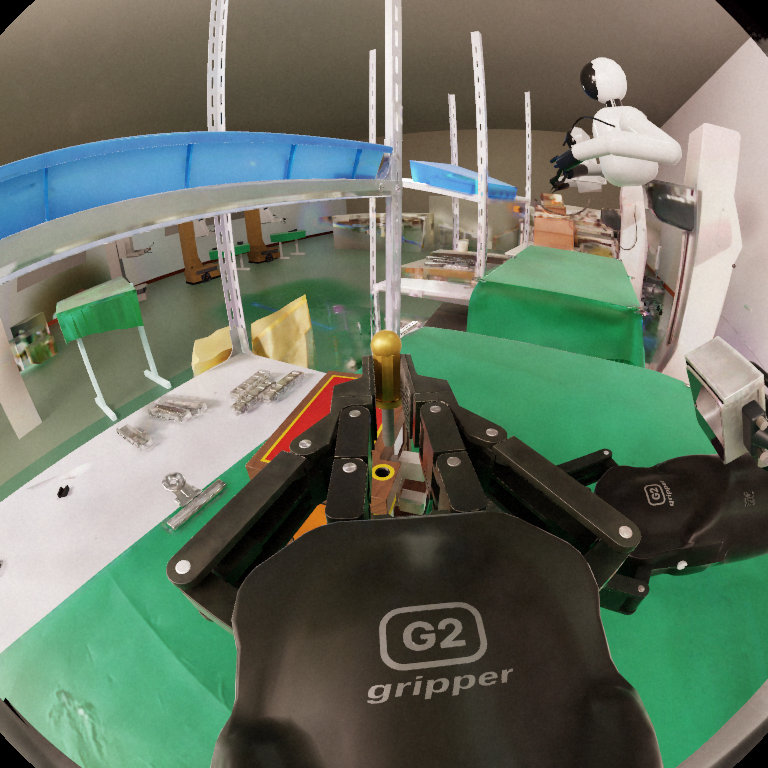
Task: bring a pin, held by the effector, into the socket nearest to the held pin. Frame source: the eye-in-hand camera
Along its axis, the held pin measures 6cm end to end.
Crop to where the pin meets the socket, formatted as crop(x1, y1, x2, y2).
crop(320, 370, 450, 500)
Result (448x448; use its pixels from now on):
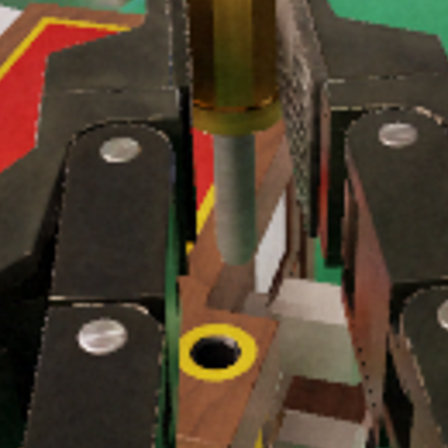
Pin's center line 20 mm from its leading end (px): [233, 139]
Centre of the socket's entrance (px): [215, 351]
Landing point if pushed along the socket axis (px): [240, 358]
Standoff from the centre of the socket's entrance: 20 mm
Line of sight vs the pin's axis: 57.0°
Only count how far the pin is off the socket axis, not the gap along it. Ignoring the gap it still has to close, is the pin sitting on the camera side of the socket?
Yes
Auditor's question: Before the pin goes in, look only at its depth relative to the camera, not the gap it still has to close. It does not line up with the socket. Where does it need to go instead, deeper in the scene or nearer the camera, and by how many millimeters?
Deeper in the scene, 2 mm
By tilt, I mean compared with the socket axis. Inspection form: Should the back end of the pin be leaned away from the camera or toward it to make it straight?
The back end should be leaned 6.6° toward the camera.
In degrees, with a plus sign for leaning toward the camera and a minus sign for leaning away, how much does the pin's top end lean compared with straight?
-6.6°
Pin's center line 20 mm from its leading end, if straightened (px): [232, 148]
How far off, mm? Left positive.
-4 mm
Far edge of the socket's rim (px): [215, 336]
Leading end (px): [237, 259]
